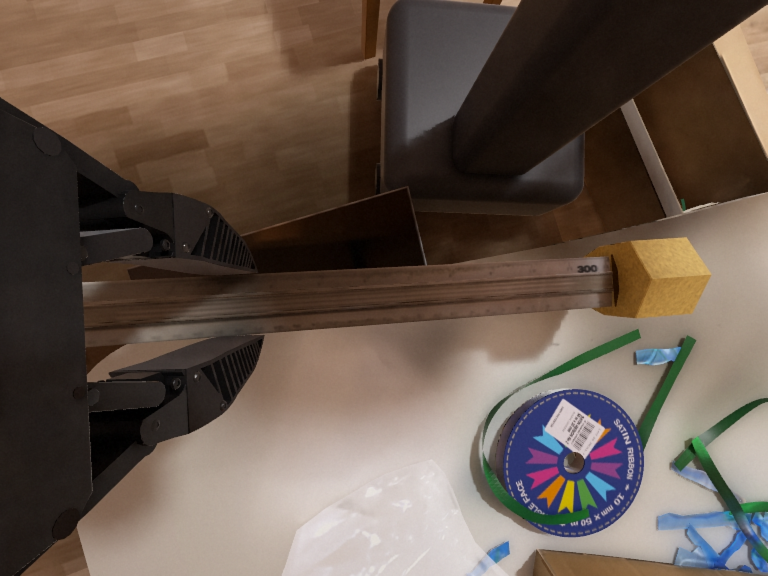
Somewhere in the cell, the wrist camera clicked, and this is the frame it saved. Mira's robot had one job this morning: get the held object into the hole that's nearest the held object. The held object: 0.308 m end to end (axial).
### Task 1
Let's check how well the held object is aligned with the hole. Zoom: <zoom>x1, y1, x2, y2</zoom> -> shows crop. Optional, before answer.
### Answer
<zoom>390, 140, 650, 400</zoom>
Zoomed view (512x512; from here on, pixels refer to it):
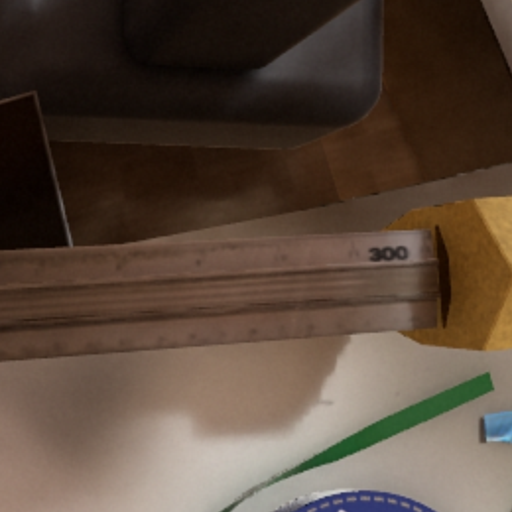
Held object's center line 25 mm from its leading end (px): [366, 282]
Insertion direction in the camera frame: [0.99, -0.07, 0.08]

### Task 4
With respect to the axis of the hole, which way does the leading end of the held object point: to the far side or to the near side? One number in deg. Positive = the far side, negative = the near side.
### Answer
5

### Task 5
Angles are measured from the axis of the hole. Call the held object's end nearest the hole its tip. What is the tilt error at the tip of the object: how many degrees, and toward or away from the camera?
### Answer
5° away from the camera
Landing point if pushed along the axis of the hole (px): [445, 277]
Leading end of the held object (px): [435, 278]
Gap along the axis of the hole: 3.3 mm

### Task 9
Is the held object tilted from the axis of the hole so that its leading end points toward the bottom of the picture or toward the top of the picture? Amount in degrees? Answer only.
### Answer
1 deg down

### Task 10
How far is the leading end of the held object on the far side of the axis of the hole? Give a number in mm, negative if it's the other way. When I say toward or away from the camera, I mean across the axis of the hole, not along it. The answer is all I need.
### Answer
-0.4
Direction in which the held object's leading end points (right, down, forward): [0.98, -0.06, 0.17]
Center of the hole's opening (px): [444, 276]
